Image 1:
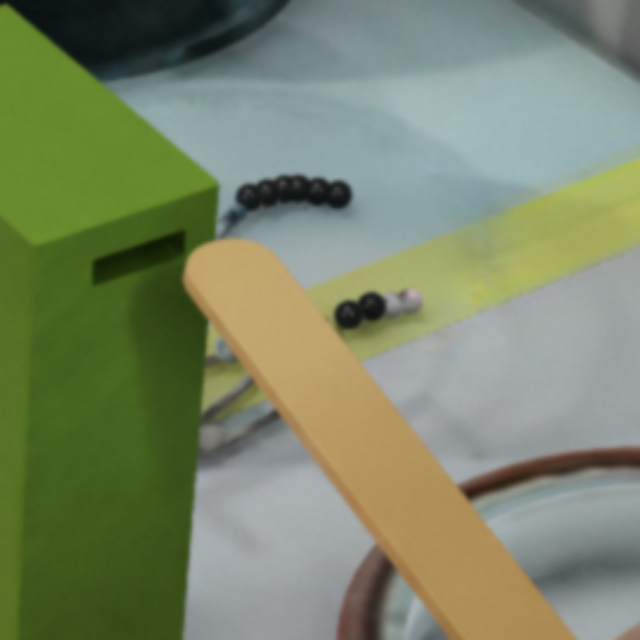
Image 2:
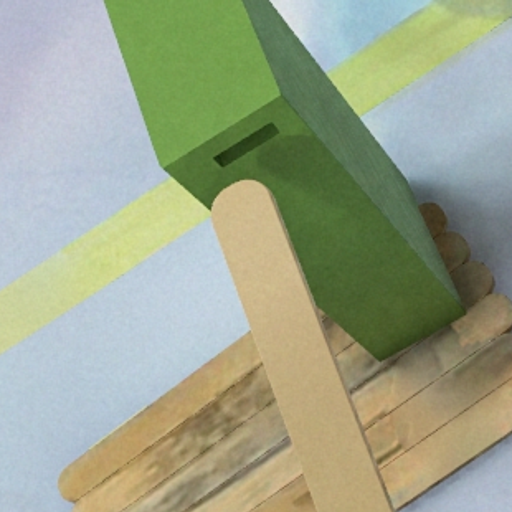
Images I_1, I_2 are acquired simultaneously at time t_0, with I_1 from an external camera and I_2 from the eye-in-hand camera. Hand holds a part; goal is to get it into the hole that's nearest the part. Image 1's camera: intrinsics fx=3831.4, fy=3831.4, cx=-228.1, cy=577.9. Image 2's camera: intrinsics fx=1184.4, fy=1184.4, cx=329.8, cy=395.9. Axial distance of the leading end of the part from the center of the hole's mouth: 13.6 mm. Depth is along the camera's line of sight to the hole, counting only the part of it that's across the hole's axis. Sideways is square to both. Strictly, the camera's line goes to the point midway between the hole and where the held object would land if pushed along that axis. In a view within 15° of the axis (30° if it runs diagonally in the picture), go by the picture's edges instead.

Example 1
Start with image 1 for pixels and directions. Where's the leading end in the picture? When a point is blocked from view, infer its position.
[212, 247]
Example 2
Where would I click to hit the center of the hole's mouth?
[139, 257]
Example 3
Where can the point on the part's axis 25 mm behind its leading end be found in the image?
[348, 425]
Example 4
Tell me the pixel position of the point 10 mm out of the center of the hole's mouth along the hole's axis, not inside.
[196, 308]
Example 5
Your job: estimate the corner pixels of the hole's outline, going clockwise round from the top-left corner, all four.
[93, 259], [185, 228], [183, 255], [91, 287]
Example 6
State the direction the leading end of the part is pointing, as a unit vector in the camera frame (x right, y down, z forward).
[-0.43, -0.70, 0.57]
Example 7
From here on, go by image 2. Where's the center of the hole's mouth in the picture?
[246, 145]
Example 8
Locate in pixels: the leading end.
[234, 186]
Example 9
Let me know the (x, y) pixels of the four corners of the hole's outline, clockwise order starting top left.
[212, 158], [271, 121], [281, 132], [222, 168]
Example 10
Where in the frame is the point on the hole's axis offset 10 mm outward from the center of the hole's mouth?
[265, 193]
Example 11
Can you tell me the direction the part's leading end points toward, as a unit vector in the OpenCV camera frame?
[-0.34, -0.90, 0.28]
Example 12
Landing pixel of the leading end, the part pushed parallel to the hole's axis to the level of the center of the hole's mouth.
[208, 117]
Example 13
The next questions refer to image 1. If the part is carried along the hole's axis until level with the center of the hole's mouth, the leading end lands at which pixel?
[133, 179]
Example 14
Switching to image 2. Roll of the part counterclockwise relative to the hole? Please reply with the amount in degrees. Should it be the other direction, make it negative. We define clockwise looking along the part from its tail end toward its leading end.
-1
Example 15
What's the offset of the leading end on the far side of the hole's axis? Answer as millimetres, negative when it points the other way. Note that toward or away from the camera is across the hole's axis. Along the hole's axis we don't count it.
-8.9
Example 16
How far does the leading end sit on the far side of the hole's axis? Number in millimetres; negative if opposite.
-8.9
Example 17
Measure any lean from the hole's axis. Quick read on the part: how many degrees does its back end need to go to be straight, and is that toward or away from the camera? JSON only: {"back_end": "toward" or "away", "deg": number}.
{"back_end": "toward", "deg": 11}
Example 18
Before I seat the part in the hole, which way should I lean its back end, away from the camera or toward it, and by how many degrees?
Toward the camera, by 11 degrees.
